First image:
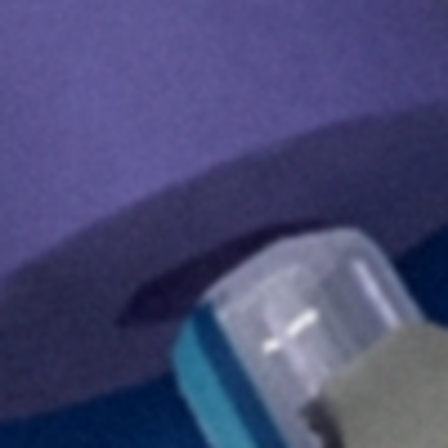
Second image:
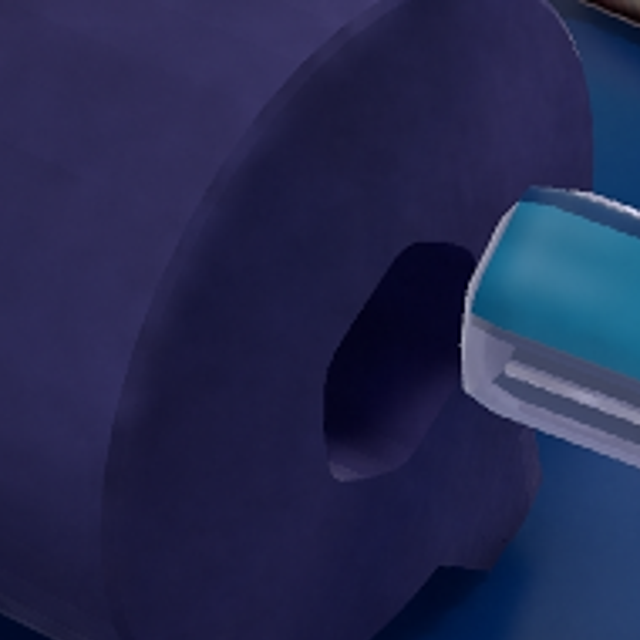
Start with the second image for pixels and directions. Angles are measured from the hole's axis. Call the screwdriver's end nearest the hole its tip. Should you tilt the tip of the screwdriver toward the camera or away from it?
away
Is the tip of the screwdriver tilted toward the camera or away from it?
toward
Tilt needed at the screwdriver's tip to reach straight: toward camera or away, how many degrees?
Away, 8°
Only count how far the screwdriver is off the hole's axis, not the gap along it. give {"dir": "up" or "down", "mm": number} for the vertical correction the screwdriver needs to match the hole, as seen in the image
{"dir": "down", "mm": 10.0}
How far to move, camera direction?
1.9 mm toward the camera.
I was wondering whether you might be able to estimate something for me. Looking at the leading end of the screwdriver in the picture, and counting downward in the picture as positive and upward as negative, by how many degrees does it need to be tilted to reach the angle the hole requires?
-3°
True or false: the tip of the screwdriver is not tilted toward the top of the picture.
True
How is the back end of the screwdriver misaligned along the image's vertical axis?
Tilted up
